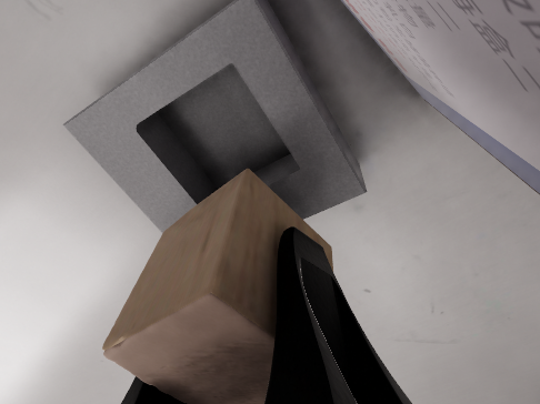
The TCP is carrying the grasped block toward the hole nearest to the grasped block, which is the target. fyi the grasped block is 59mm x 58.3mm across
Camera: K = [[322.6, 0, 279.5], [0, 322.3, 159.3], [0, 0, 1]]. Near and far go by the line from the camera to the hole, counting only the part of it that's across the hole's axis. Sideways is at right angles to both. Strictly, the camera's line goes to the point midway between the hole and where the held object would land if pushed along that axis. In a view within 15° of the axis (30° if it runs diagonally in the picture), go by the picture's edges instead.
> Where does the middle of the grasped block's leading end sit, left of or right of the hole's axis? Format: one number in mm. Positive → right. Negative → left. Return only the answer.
29.5
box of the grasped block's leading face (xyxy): [162, 166, 332, 291]
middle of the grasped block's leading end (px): (246, 237)
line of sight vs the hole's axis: 30°
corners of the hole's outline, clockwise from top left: (132, 127), (232, 62), (301, 169), (205, 215)
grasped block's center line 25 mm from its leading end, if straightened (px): (235, 277)
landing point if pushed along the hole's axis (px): (253, 214)
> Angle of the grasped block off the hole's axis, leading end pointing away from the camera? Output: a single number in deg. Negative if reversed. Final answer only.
-5
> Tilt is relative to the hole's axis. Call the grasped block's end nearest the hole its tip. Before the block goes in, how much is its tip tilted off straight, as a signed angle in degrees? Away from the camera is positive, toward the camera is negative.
-5°
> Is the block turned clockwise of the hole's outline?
No.
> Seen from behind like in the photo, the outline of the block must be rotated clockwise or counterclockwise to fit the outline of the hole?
clockwise
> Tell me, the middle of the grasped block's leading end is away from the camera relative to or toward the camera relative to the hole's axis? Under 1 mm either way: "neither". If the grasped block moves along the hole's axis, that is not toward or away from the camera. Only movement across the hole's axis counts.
away
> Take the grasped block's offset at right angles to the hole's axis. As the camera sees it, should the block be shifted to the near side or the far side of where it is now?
the near side
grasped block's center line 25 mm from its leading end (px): (236, 281)
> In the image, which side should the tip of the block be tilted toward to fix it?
Right
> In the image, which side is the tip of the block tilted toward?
Left
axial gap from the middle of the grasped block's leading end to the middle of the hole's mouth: 19.1 mm
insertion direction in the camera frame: [0.09, -0.45, 0.89]
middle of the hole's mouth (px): (217, 148)
